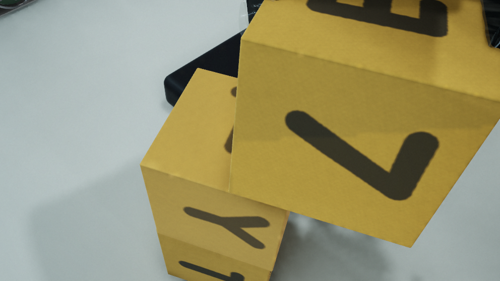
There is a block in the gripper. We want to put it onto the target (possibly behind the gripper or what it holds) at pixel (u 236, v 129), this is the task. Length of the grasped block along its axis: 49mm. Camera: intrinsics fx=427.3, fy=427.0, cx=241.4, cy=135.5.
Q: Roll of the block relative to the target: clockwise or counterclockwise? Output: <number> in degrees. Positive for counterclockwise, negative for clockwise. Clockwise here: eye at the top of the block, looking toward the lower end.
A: 0
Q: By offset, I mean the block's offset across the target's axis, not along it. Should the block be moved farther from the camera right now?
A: Yes
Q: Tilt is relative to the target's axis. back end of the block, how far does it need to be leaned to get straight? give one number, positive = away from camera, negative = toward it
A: -6°
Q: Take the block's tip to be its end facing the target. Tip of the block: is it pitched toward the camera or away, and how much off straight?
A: Toward, 6°
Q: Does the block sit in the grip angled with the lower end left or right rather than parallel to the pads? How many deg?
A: 1 degree left
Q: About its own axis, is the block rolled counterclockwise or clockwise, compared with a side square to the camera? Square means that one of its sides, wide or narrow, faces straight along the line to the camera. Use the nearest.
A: counterclockwise
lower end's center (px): (331, 155)
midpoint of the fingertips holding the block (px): (355, 91)
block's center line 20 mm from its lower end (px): (347, 105)
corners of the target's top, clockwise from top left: (197, 66), (321, 98), (287, 210), (138, 164)
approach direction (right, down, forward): [-0.04, 0.63, 0.78]
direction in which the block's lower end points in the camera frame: [-0.07, 0.70, 0.71]
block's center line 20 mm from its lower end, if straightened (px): (346, 110)
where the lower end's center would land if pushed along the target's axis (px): (325, 174)
